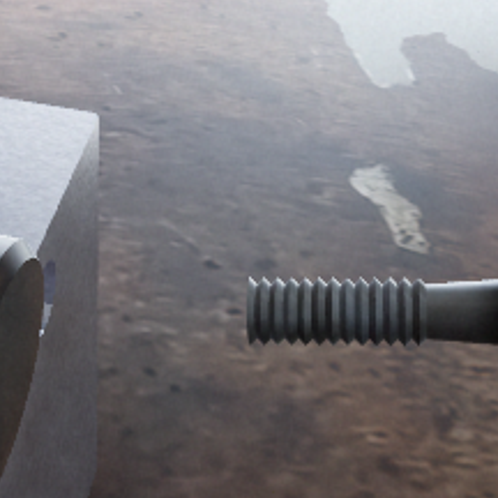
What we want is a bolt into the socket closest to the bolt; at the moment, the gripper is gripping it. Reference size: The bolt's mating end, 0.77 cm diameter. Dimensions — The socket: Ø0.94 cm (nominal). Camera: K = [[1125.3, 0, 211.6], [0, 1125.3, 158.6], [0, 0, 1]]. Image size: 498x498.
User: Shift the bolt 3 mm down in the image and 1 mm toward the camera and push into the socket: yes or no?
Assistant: No. Swing the bolt's back end 9.9 degrees down in the image and 4.2 degrees away from the camera, pivoting on its leading end. Then make that move, and guide it straight in.
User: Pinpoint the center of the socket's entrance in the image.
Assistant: (44, 299)
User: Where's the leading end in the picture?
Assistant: (250, 311)
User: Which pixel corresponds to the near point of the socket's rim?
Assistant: (34, 298)
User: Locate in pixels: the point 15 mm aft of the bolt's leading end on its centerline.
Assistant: (381, 311)
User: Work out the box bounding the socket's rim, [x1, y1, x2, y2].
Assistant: [31, 259, 56, 339]
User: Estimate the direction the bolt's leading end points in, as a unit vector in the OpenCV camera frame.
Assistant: [-0.99, 0.02, 0.15]
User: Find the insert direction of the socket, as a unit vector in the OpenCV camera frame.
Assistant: [-0.98, -0.17, 0.10]
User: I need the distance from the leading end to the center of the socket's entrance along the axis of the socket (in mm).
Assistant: 24
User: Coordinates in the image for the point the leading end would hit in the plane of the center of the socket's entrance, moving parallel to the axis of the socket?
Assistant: (50, 275)
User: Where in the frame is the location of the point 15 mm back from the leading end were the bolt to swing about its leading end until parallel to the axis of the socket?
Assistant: (379, 334)
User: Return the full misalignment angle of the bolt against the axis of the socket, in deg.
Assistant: 10.7
